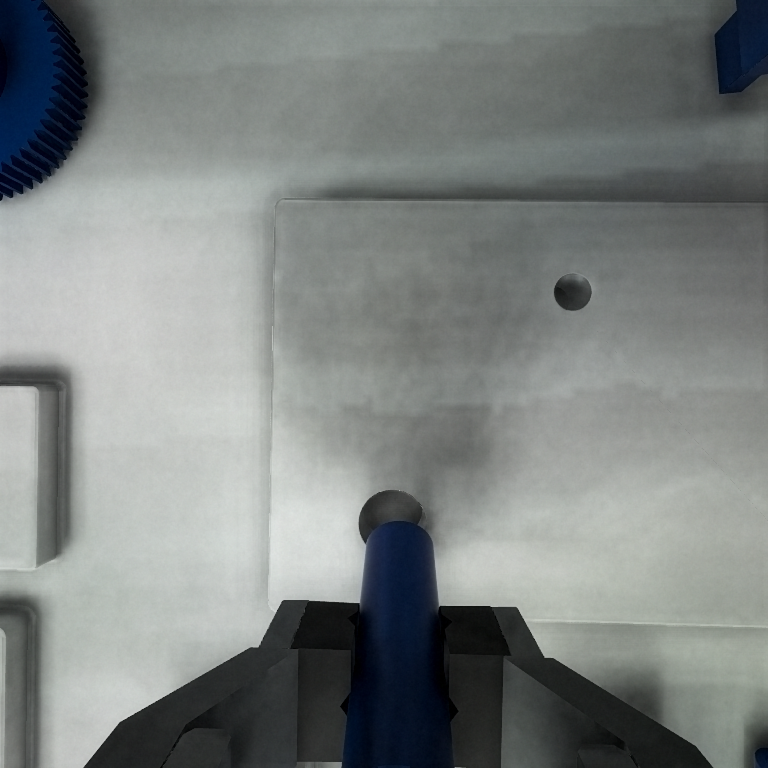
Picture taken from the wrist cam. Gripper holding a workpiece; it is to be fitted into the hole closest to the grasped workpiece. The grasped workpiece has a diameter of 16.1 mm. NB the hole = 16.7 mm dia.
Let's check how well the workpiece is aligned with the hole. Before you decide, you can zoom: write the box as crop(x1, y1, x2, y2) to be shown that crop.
crop(260, 368, 660, 768)
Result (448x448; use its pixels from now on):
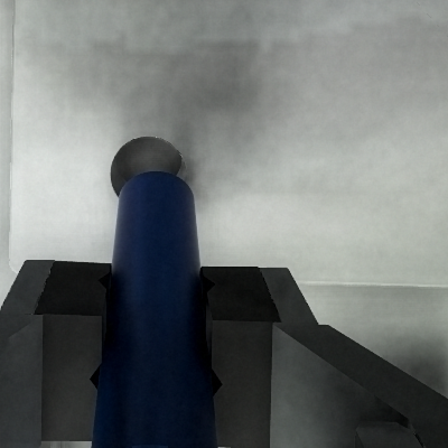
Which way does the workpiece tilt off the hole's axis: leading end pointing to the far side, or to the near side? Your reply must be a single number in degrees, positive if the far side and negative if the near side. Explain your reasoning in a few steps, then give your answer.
Leading end at (156, 200)
30 mm back along its center line: (155, 336)
If it were straight, that would be at (158, 275)
The difference has a component of 68.4 px to the far side
At about 6.5 px/mm, that's 68.4 / 6.5 = 10.5 mm
Its back end leans asin(10.5 / 30) = 20° that way, so its leading end points to the near side
Answer: -20
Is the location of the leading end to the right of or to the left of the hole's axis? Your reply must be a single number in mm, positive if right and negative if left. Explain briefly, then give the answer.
Leading end at (156, 200), hole at (148, 174)
Gap along the axis ≈ 4.8 mm
Pushed straight in, it lands at (156, 192)
Its miss has a component of 7.6 px right
Scale that way ≈ 4.48 px/mm
Offset = 7.6 / 4.48 = 1.7 mm
Answer: +1.7
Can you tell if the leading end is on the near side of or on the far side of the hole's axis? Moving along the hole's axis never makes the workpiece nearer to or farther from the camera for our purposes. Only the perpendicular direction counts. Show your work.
Leading end at (156, 200), hole at (148, 174)
Gap along the axis ≈ 4.8 mm
Pushed straight in, it lands at (156, 192)
Its miss has a component of 18.1 px to the far side
Scale that way ≈ 4.47 px/mm
Offset = 18.1 / 4.47 = 4.0 mm
Answer: Far side
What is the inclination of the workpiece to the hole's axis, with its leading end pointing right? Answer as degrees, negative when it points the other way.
+1
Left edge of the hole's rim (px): (110, 174)
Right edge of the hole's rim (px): (186, 174)
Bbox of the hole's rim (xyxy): [111, 137, 185, 212]
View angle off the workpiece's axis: 41 deg
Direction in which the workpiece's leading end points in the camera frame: [0.04, -0.35, 0.93]
